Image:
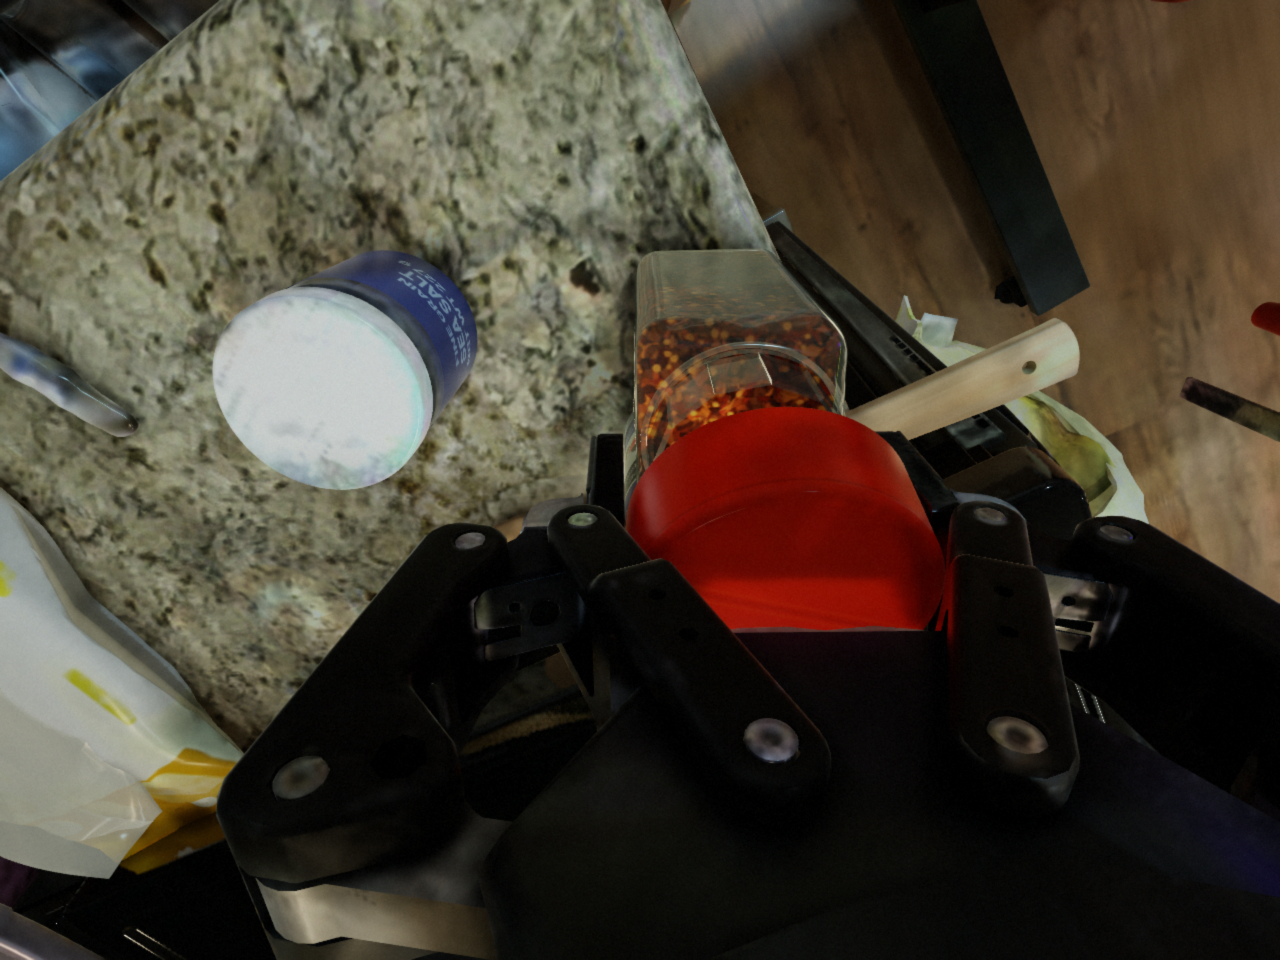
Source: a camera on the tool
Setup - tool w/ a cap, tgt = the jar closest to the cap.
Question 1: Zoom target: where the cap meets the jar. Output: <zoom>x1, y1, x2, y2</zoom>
<zoom>510, 140, 1090, 720</zoom>
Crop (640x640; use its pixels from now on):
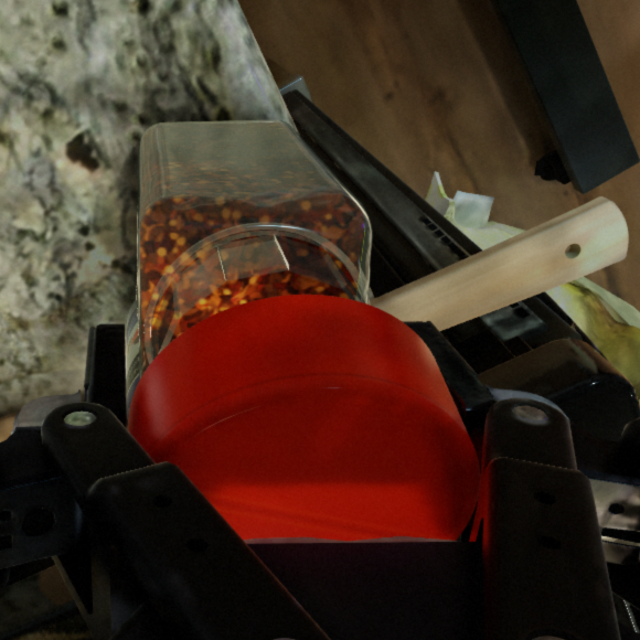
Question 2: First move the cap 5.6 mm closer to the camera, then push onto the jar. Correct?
No. That move goes the wrong way. Swing the cap's rear end 4° right and 11° closer to the camera, pivoting on its leading end. Move the cap 5.6 mm farther from the camera. Then guide it straight on.
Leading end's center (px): [282, 422]
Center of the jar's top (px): [269, 374]
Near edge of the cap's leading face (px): [243, 301]
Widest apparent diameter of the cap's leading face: 317 px
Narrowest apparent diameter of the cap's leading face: 223 px
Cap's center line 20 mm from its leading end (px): [300, 508]
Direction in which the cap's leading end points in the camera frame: [-0.01, -0.65, 0.76]
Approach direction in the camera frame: [0.00, -0.48, 0.88]
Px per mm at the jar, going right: 4.7
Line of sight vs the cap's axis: 45°
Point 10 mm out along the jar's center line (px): [276, 397]
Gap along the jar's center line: 28.2 mm
